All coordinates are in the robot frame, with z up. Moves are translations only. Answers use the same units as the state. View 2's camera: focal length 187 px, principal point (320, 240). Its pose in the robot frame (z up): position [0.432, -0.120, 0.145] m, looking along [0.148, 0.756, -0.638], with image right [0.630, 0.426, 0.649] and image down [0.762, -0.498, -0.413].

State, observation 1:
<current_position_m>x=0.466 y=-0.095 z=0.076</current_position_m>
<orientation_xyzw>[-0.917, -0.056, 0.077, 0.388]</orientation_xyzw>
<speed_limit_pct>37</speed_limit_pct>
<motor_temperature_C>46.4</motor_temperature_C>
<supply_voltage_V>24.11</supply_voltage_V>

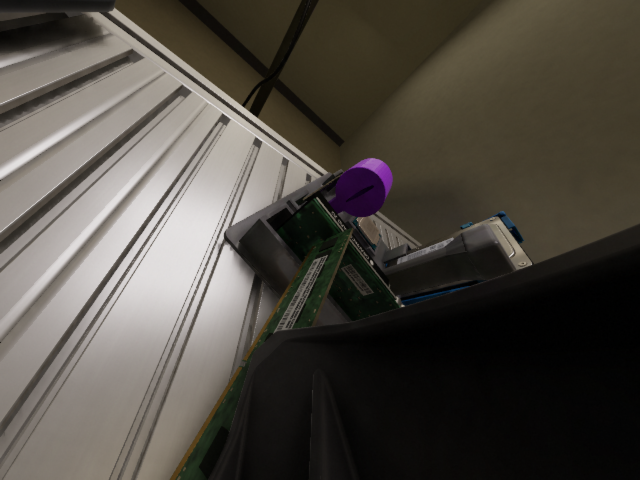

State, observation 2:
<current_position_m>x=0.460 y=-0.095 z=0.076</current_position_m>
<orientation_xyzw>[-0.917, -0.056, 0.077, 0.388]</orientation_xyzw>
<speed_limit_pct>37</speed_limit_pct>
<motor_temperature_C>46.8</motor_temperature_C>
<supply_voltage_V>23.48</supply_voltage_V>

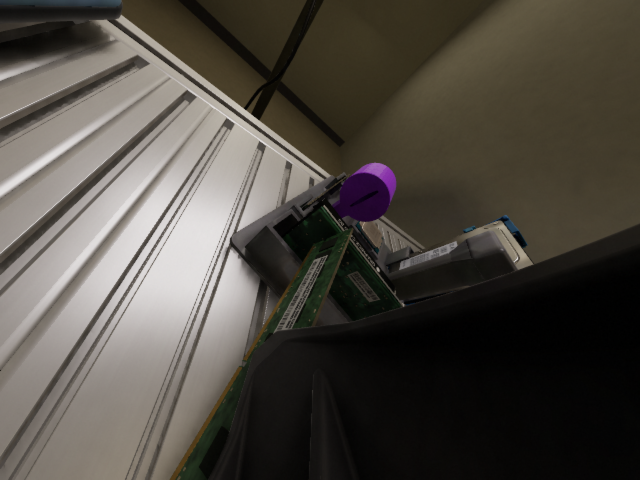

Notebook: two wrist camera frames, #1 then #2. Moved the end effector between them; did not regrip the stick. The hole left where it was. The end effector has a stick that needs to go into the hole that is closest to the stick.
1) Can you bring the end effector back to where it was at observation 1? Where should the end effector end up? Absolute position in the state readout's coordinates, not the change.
x=0.466 y=-0.095 z=0.076

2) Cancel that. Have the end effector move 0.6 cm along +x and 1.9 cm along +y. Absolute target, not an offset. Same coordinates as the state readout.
x=0.466 y=-0.076 z=0.076

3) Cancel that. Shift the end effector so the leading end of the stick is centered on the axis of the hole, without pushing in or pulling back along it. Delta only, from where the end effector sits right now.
x=0.003 y=0.000 z=-0.007
